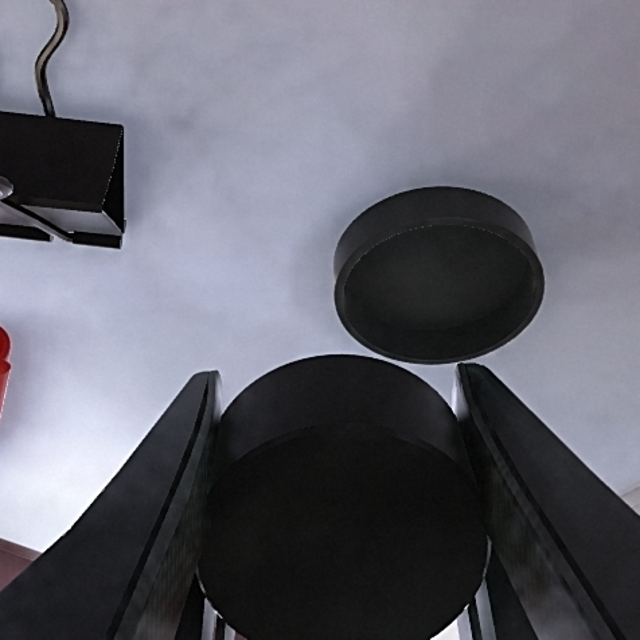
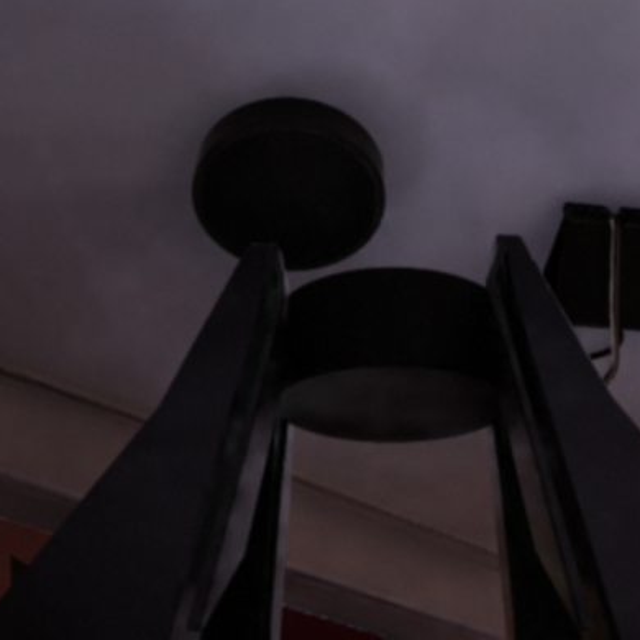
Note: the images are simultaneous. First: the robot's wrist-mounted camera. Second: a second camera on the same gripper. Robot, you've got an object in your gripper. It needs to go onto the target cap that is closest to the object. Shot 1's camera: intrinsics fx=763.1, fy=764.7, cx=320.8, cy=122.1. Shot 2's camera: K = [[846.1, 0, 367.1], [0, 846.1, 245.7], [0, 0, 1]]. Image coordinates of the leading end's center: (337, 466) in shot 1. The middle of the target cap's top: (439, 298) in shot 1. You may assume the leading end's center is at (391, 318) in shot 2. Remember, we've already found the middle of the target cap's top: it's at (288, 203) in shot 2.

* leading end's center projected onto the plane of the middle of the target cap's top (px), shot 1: (334, 301)
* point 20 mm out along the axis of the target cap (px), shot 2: (281, 291)
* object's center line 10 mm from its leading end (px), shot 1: (341, 531)
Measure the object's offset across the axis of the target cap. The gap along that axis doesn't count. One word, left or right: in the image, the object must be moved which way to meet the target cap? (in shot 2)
left
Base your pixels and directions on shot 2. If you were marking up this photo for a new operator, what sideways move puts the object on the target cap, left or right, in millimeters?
Left, 15 mm
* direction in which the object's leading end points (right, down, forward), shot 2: [0.01, -0.87, 0.49]
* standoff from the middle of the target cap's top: 26 mm
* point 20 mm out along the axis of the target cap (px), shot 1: (458, 416)
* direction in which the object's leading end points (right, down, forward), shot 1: [-0.02, -0.28, 0.96]
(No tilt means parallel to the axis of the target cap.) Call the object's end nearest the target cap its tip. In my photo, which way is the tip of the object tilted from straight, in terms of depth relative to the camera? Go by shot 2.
Toward the camera
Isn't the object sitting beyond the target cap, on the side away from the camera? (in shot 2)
No
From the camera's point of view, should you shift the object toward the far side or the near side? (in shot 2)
The far side
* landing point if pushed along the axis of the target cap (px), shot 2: (384, 197)
